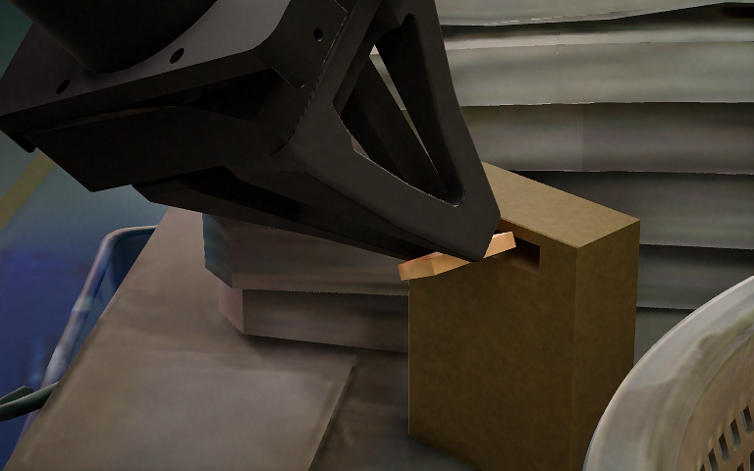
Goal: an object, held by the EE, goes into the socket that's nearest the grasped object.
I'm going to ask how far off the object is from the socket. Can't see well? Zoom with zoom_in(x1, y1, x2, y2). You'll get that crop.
zoom_in(380, 130, 570, 320)
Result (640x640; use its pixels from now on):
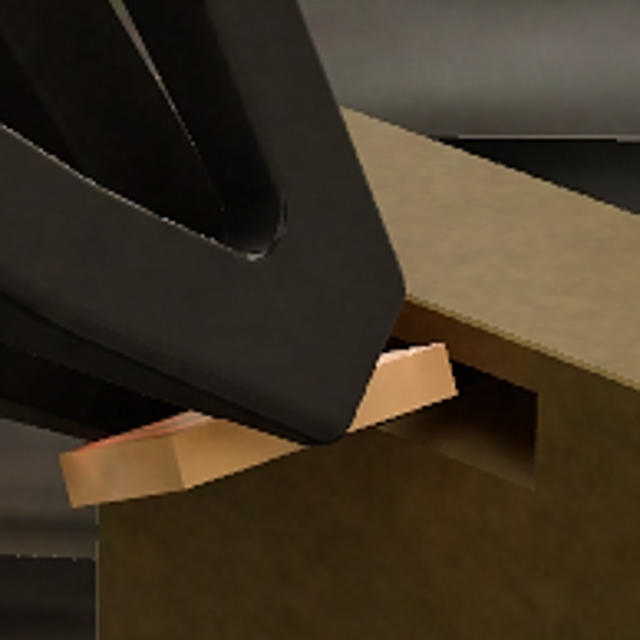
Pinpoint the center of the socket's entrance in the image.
(456, 410)
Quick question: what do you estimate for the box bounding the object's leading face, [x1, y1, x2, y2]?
[331, 342, 457, 413]
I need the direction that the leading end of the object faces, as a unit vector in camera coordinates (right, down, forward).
[0.70, -0.22, 0.68]
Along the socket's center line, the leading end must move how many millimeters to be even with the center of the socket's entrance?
3.0 mm
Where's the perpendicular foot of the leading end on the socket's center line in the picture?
(427, 422)
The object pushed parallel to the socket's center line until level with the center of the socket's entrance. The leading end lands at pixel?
(422, 366)
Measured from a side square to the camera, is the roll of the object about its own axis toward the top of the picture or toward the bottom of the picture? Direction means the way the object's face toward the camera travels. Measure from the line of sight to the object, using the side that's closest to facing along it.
Down
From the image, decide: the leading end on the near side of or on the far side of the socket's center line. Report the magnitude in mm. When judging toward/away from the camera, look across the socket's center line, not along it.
1.4 mm to the far side
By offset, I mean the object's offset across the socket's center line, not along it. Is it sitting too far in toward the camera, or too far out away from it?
Too far out away from it
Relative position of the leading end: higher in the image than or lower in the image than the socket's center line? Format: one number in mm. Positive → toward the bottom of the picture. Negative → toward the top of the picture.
-3.9
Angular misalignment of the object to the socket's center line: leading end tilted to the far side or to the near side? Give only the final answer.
Far side
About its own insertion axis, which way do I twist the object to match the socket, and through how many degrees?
Clockwise, through 25 degrees.
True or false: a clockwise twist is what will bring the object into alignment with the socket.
True
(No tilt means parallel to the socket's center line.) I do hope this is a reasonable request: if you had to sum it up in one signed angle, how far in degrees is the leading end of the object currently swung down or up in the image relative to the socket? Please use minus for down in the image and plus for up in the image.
-3°
